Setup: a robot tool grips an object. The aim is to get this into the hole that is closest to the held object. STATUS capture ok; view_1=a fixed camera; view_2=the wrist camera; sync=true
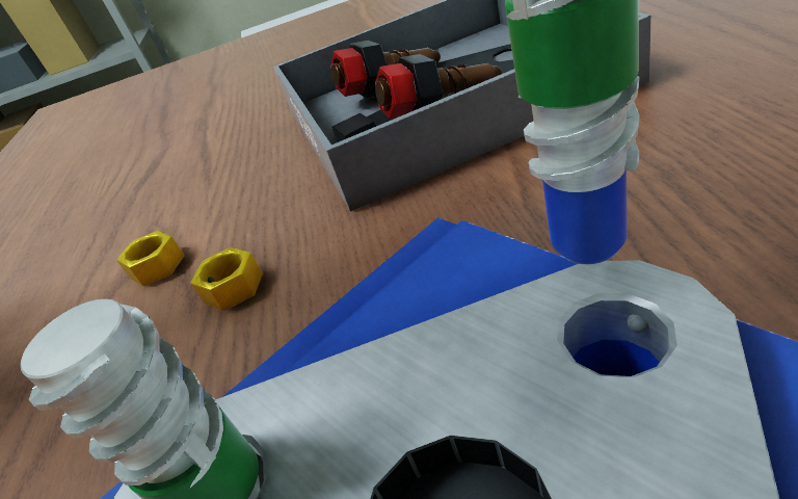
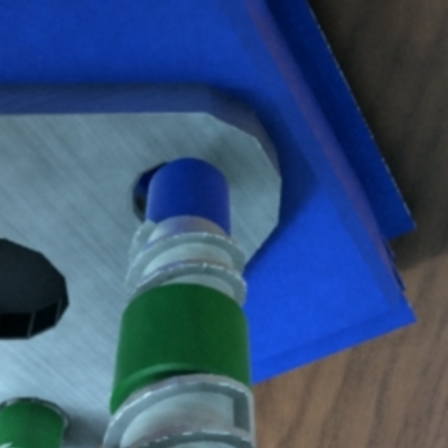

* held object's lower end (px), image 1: [588, 245]
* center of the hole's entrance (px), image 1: [614, 331]
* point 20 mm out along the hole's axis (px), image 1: [613, 262]
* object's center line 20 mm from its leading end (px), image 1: [582, 169]
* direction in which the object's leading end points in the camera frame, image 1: [0.28, 0.74, 0.62]
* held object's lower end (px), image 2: [189, 184]
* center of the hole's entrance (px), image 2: [178, 204]
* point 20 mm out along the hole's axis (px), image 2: [177, 262]
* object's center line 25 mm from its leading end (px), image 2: [186, 268]
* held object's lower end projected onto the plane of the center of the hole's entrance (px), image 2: [189, 149]
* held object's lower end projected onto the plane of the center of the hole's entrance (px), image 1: [590, 286]

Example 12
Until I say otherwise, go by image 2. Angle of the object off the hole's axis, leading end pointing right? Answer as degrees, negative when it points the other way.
1

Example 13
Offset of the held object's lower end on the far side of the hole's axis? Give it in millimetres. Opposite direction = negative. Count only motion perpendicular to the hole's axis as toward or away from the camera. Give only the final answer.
-14

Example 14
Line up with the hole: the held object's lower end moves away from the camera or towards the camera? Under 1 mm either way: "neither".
away

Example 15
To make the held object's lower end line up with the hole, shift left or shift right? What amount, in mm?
2 mm left

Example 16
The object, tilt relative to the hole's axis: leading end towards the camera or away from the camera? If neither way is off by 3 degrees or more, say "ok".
ok

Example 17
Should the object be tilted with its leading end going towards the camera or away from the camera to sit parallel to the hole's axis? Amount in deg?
1 degree away

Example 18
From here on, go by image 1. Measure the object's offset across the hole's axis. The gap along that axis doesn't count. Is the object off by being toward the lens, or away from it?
Away from the lens, 14 mm.

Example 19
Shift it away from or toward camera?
Toward
